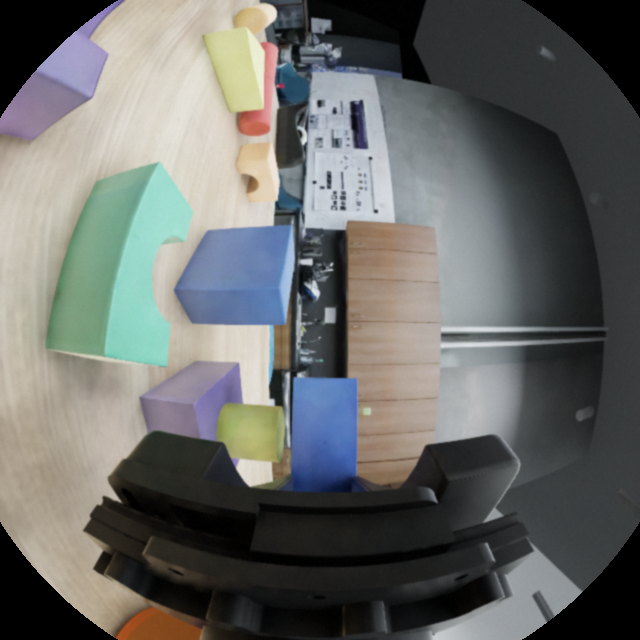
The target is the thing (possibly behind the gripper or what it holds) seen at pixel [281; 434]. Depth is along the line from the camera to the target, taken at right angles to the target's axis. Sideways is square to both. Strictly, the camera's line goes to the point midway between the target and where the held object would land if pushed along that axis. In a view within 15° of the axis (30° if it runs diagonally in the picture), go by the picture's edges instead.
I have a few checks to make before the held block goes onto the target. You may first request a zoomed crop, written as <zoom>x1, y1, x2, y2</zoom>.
<zoom>220, 330, 410, 520</zoom>
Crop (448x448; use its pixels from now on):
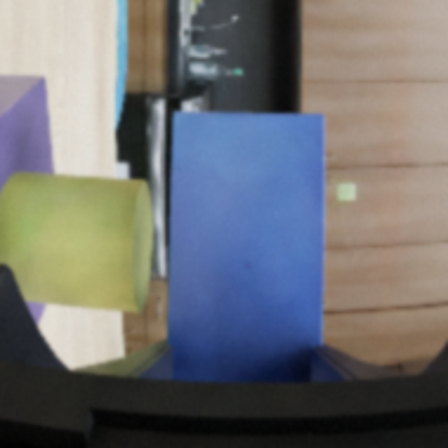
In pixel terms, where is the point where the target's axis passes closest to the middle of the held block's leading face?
[179, 247]
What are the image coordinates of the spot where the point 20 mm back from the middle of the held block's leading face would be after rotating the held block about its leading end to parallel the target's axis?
[251, 250]
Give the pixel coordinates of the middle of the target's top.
[143, 245]
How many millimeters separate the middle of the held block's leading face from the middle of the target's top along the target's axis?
10.1 mm
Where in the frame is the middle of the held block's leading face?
[182, 249]
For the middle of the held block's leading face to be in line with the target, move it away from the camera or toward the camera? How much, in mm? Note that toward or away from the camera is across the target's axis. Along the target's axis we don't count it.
Hard to tell from this view: somewhere between 18.0 mm toward and 0.0 mm. I'd look again from closer, or from another side.
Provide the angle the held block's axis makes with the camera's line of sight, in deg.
85°
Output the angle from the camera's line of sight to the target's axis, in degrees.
81°
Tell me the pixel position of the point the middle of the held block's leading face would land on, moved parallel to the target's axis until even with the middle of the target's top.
[148, 247]
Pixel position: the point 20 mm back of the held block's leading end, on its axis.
[251, 250]
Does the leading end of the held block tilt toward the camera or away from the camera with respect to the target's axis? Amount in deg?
0°
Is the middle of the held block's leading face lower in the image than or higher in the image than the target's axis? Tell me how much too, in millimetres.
Lower, 0.4 mm
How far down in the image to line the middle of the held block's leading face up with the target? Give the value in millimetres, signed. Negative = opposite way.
-0.4
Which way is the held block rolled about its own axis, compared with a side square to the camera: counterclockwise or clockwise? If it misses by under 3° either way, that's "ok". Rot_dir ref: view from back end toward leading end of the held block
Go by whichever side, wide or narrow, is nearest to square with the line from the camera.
Counterclockwise
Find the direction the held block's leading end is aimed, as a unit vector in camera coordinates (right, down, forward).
[-1.00, -0.01, 0.02]
